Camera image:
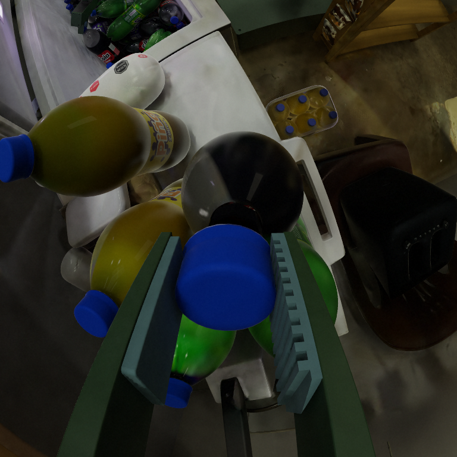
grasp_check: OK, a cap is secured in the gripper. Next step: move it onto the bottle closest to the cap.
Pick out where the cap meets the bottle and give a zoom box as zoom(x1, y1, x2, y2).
zoom(120, 170, 280, 330)
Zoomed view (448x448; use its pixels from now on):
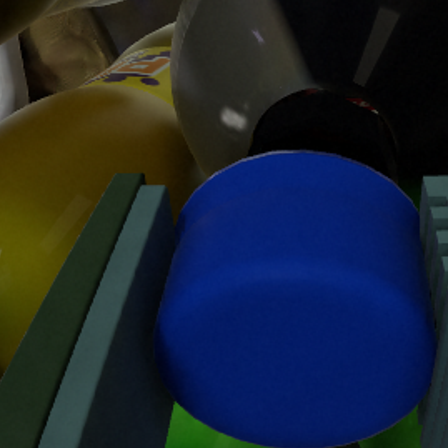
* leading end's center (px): (300, 261)
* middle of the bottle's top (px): (314, 197)
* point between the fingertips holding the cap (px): (300, 260)
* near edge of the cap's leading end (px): (325, 151)
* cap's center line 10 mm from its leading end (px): (297, 319)
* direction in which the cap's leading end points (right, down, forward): [0.03, -0.52, 0.85]
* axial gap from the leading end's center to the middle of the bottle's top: 19.1 mm
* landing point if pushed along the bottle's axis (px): (314, 196)
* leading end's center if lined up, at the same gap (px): (300, 261)
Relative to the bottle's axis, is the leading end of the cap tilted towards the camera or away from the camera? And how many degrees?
9° towards
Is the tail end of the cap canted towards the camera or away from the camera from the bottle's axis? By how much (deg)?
9° away
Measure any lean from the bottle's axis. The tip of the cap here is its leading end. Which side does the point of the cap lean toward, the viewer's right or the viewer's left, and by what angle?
The viewer's left, 6°
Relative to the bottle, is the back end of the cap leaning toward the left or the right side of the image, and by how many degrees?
Toward the right side, 6 degrees
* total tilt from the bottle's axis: 11°
